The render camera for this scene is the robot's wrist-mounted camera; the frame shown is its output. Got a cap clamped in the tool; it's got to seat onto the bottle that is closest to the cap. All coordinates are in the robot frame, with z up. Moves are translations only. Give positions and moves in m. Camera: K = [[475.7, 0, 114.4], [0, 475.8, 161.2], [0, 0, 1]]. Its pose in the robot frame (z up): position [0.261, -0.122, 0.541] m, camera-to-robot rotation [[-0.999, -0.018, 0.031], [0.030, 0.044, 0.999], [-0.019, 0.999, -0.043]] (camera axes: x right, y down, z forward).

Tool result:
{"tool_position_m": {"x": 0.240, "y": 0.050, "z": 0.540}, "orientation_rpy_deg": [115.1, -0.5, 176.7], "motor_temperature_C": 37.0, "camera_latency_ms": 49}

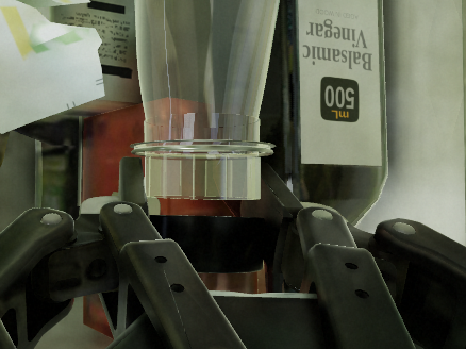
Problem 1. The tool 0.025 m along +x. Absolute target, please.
{"x": 0.265, "y": 0.050, "z": 0.540}
